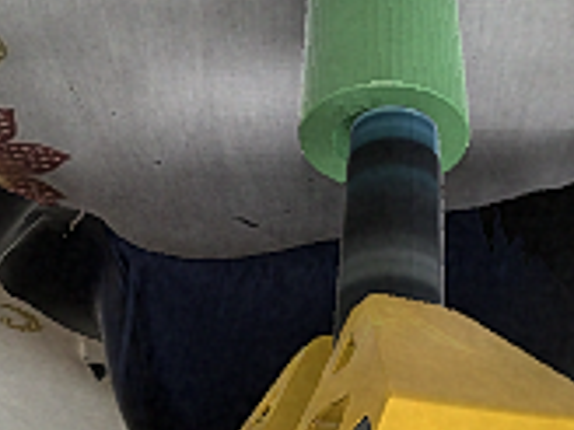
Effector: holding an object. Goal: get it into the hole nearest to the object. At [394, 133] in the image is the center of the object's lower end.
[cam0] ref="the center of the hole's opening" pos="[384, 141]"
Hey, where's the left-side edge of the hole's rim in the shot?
[331, 141]
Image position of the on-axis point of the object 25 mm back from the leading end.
[391, 262]
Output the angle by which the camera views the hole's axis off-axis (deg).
52°
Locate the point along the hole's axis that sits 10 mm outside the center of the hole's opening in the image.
[384, 187]
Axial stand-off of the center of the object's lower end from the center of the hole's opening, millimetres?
2.2 mm
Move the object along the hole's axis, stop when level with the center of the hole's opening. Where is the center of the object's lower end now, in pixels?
[394, 123]
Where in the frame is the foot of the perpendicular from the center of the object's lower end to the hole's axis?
[384, 151]
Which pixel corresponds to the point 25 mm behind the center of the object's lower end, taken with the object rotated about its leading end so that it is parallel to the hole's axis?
[395, 261]
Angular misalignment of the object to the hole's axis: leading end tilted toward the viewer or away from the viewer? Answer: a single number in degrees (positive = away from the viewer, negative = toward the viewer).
-1
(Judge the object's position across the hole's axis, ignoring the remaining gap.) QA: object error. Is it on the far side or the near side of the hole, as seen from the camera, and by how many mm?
Near side, 4.9 mm
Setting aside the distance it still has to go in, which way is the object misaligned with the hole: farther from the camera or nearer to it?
Nearer
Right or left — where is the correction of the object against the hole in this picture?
Left
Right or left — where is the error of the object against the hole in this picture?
Right
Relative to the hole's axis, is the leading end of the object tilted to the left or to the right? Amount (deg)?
right, 1°
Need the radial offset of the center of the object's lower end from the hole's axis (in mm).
5.2 mm
